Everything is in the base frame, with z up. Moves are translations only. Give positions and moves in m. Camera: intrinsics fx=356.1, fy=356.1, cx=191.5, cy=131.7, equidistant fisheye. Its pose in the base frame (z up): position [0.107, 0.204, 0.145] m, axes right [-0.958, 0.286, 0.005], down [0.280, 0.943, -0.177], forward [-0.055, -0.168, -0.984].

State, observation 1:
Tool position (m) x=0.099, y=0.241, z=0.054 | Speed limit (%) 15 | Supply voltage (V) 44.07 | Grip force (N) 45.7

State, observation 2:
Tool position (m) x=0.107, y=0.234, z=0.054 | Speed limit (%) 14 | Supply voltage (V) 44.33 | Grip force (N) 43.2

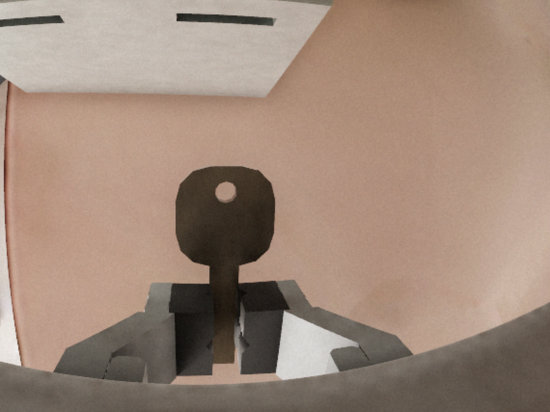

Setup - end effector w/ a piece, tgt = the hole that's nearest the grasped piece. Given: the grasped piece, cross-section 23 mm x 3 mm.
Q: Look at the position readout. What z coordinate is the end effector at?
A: 0.054 m
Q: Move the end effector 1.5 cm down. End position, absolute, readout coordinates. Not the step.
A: x=0.107, y=0.234, z=0.039
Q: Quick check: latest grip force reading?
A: 43.2 N
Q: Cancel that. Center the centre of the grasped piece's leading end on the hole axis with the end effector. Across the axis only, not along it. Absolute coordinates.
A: x=0.108, y=0.234, z=0.058
